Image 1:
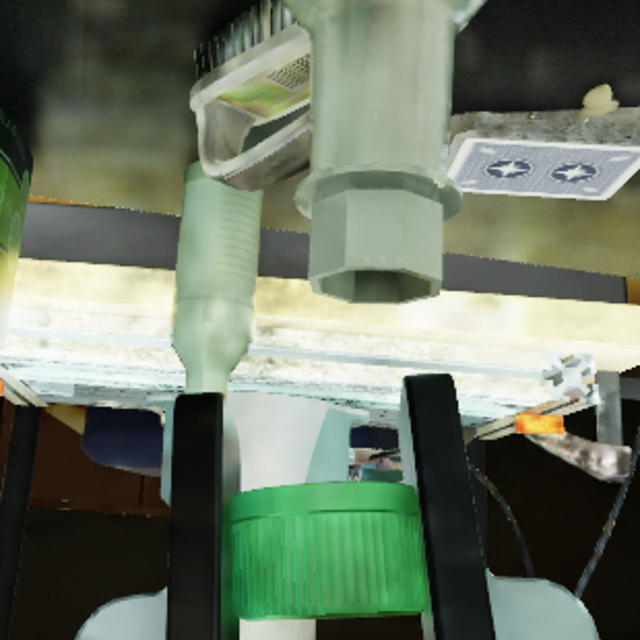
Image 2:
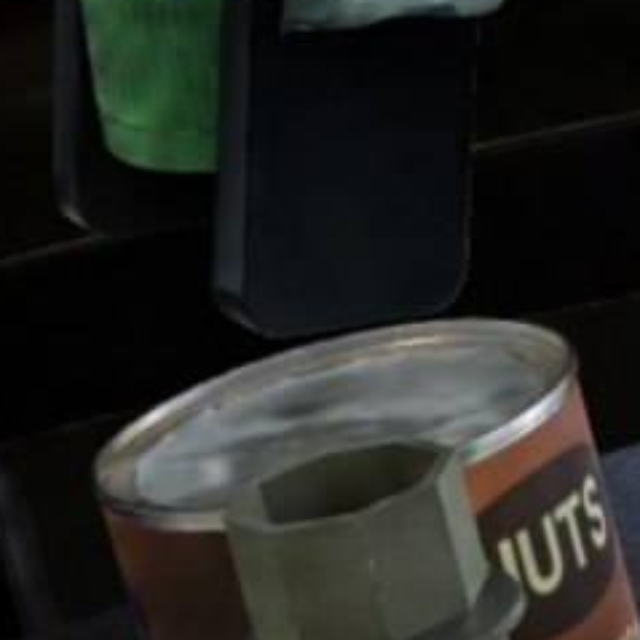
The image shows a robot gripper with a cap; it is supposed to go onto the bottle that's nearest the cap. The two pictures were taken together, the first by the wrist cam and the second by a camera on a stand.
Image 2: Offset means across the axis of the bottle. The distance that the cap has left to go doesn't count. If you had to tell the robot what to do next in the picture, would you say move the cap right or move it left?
I'd say move it left.

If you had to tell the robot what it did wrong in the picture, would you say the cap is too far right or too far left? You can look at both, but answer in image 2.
I'd say it's too far right.

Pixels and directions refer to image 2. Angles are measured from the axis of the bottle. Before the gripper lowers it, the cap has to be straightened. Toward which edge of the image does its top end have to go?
Left

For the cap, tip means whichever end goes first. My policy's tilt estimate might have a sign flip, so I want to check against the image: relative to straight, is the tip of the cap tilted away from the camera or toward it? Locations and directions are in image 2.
The tip is tilted away from the camera.

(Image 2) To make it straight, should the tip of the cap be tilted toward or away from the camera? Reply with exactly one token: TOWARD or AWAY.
TOWARD

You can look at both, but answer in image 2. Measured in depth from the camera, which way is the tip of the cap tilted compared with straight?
Away from the camera

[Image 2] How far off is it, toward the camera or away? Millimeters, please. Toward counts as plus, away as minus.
-8 mm

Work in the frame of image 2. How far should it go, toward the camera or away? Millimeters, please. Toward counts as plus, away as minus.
+8 mm
